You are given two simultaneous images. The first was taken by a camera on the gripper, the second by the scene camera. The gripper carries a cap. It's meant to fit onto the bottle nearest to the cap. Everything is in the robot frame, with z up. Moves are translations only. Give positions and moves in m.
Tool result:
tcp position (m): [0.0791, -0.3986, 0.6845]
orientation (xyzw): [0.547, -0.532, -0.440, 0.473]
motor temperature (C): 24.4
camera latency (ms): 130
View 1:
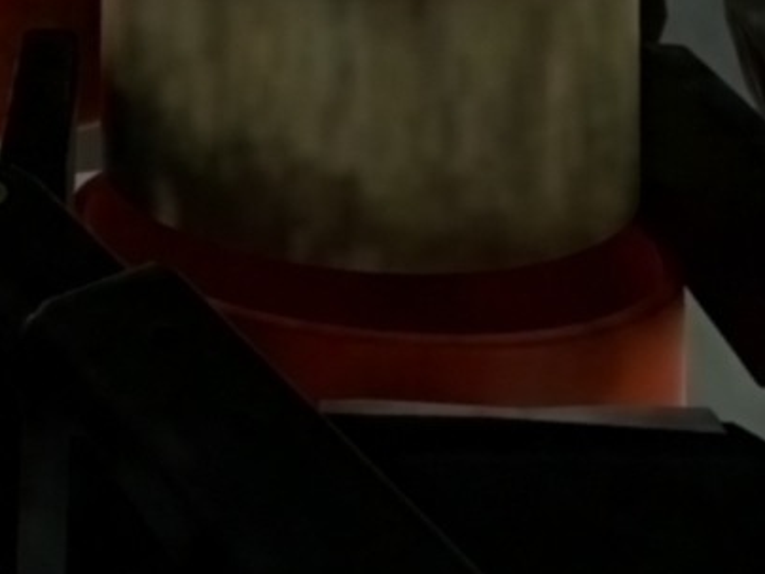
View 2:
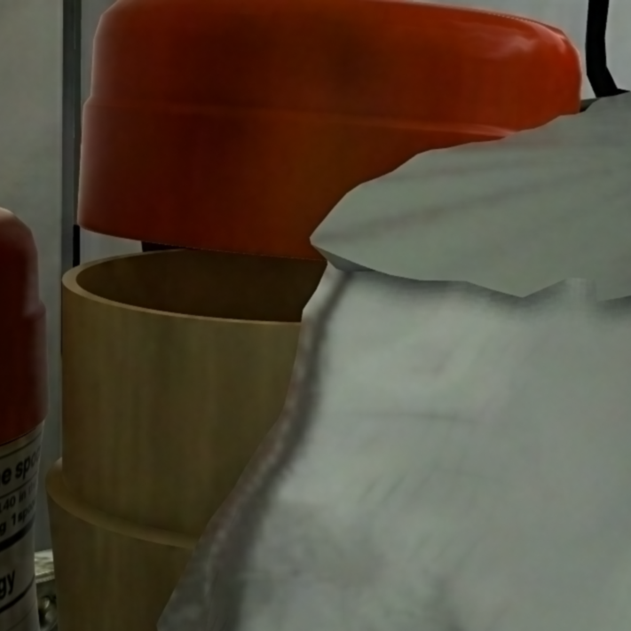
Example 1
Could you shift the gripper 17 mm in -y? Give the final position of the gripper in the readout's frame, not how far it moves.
[0.0791, -0.4156, 0.6845]
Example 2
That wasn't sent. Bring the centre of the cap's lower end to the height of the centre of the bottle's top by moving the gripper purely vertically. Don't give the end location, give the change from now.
[0.0000, 0.0000, -0.0052]
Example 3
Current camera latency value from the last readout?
130 ms
